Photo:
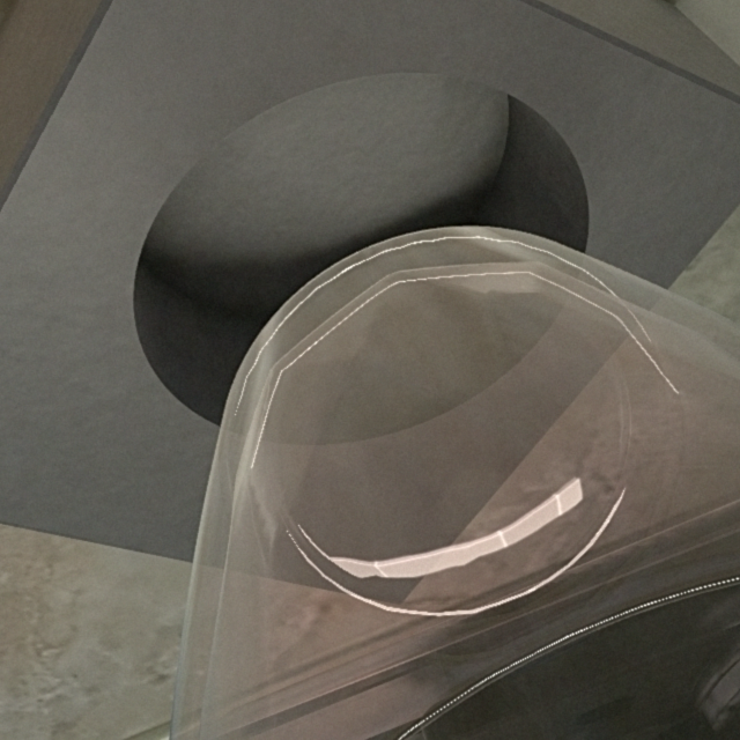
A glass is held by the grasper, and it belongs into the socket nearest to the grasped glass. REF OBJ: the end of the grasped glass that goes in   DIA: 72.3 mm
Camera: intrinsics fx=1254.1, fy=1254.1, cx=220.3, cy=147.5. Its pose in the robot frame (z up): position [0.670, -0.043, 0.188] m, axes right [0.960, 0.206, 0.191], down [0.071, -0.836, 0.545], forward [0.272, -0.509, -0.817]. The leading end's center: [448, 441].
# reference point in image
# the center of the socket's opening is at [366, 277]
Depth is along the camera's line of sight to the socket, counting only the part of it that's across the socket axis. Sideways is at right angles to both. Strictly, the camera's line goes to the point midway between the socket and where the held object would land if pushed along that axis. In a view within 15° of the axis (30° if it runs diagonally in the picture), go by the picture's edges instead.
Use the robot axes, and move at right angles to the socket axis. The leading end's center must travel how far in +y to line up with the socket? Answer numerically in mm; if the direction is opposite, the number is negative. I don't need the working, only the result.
-1.0

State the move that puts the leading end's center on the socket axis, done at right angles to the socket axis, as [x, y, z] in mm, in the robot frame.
[-0.4, -1.0, 0.0]

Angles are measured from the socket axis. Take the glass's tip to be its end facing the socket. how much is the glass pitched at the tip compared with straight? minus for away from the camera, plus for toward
-20°

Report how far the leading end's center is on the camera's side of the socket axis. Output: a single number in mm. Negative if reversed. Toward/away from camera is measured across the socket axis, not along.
0.5

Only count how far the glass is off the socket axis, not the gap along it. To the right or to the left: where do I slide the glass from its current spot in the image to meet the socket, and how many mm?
To the left, 0.9 mm

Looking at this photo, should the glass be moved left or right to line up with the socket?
It should be moved left.

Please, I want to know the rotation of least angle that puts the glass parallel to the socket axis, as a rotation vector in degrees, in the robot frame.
[17, 10, 0]

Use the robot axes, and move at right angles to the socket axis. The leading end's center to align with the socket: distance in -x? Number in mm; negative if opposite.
0.4

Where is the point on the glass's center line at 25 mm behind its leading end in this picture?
[502, 546]

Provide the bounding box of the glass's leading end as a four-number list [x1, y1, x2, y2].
[220, 223, 671, 640]

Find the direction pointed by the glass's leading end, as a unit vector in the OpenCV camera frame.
[-0.07, -0.25, 0.97]

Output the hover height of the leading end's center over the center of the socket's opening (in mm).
36.1

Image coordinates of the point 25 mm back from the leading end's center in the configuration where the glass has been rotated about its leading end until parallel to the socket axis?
[521, 599]

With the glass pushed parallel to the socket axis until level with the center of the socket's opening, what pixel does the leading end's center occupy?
[370, 272]
